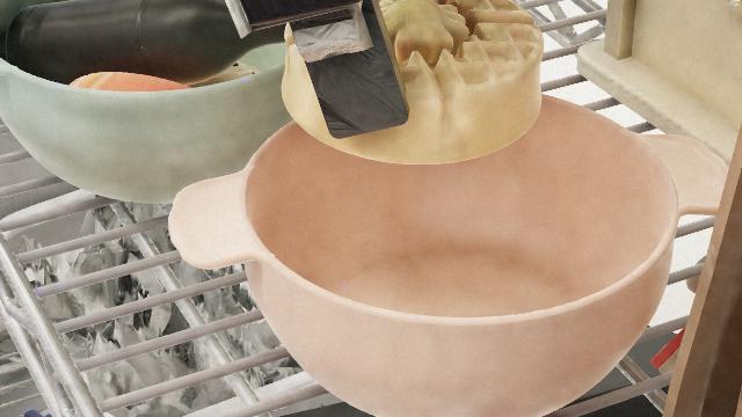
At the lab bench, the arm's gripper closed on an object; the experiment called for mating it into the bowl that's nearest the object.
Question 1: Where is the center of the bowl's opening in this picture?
(457, 189)
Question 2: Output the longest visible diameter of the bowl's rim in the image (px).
424 px
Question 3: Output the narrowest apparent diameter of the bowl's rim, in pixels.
229 px
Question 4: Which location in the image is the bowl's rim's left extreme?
(246, 185)
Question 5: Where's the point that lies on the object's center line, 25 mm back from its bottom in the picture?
(415, 20)
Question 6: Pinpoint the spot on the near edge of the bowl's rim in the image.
(457, 316)
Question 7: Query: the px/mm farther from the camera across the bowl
2.0
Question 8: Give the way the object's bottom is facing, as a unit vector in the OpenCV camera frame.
[-0.03, 0.83, 0.55]
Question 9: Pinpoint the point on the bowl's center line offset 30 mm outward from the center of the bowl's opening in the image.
(460, 92)
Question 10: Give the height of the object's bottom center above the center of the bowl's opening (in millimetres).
11.5 mm
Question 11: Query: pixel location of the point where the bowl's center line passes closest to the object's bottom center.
(458, 152)
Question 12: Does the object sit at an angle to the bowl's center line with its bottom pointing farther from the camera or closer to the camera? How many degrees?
farther, 0.2°
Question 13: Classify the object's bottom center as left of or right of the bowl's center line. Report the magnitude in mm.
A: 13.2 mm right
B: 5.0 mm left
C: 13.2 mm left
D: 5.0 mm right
C
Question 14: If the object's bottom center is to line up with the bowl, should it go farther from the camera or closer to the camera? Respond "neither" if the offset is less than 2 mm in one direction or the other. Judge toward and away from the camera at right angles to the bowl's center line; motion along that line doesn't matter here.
closer
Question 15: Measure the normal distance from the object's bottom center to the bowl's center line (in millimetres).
31.1 mm
